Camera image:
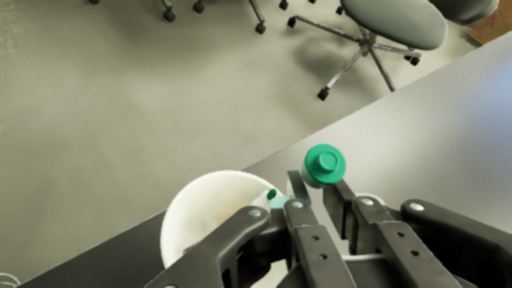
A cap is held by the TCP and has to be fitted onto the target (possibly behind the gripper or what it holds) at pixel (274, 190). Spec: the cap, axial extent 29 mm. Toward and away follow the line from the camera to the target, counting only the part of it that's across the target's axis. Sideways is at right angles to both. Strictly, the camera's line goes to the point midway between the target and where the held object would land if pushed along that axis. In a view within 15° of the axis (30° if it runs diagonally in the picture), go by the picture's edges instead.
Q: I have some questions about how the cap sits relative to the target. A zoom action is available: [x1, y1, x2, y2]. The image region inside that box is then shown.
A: [250, 130, 370, 250]
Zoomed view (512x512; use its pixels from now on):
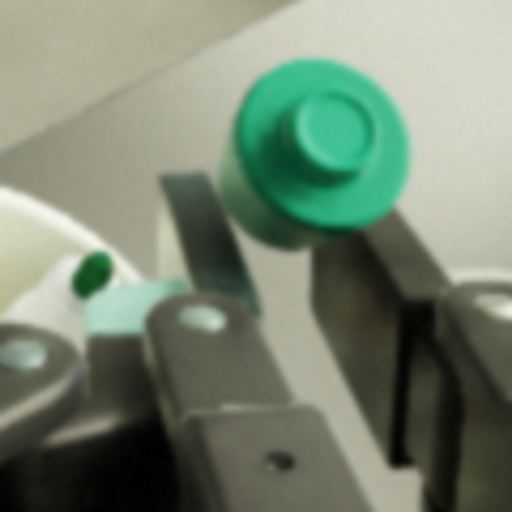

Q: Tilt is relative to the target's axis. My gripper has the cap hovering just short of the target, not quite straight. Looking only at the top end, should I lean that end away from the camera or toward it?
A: Away from the camera.

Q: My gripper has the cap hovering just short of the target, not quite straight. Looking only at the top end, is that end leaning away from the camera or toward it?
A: Toward the camera.

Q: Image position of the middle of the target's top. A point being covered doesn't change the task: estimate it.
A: [103, 260]

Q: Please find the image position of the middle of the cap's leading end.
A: [282, 185]

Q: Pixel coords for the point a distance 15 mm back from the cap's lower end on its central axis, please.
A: [307, 154]

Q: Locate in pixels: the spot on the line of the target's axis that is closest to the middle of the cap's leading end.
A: [176, 156]

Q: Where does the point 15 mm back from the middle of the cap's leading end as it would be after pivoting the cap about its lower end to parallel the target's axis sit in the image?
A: [337, 121]

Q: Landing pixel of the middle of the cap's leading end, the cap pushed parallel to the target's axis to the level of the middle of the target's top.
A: [197, 284]
